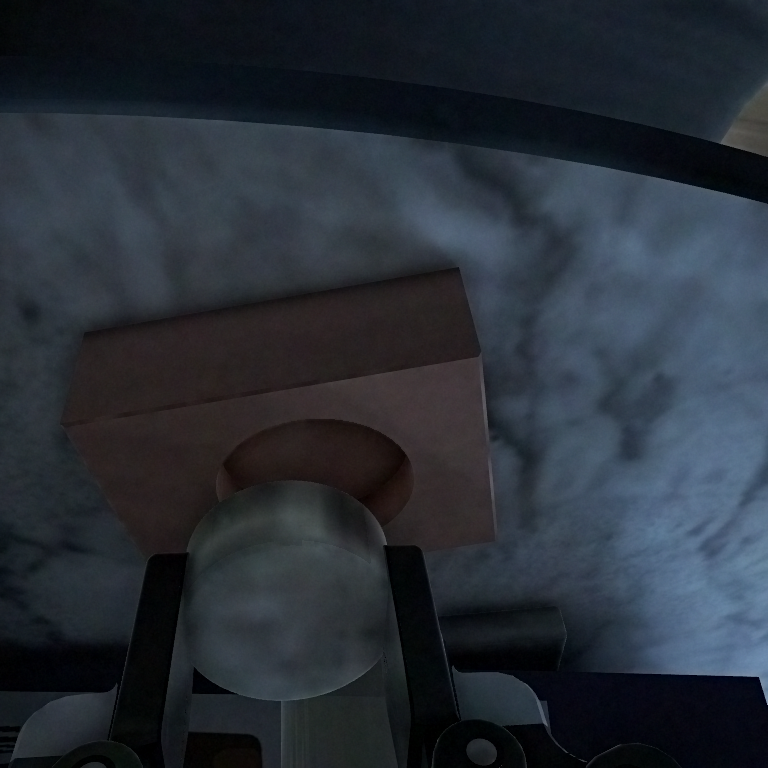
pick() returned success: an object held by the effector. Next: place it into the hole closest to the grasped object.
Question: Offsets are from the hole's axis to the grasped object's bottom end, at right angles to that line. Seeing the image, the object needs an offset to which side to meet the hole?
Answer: The right
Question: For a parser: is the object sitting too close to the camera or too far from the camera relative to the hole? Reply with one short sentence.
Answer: It is too far from the camera.
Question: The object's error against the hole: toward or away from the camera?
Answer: Away
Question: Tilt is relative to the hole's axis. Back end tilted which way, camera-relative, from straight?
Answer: Toward the camera.
